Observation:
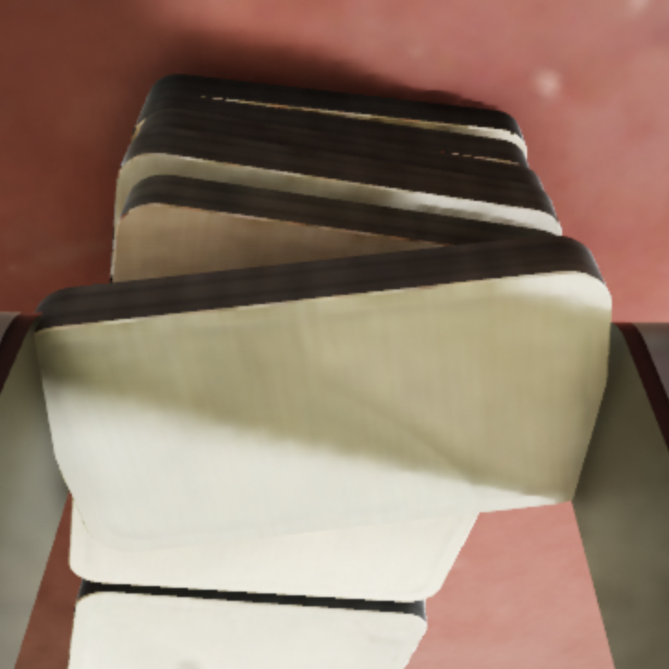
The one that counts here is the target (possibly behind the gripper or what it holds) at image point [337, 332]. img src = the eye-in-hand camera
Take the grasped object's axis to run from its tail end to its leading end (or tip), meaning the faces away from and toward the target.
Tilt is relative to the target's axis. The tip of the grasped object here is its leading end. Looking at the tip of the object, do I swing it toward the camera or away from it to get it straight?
Toward
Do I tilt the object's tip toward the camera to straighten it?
Yes.
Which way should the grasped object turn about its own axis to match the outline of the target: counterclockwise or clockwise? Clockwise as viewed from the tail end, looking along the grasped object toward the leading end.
clockwise
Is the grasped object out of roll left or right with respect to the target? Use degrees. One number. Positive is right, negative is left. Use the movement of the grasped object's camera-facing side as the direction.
-18
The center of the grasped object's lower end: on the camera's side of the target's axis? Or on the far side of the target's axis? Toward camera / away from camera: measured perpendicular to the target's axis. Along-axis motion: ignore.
camera's side
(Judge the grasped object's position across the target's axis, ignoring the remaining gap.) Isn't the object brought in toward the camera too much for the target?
Yes
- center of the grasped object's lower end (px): (332, 381)
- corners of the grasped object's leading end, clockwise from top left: (21, 291), (597, 228), (586, 455), (110, 509)
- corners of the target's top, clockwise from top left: (114, 196), (592, 264), (507, 436), (101, 395)
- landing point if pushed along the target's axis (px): (334, 287)
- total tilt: 4°
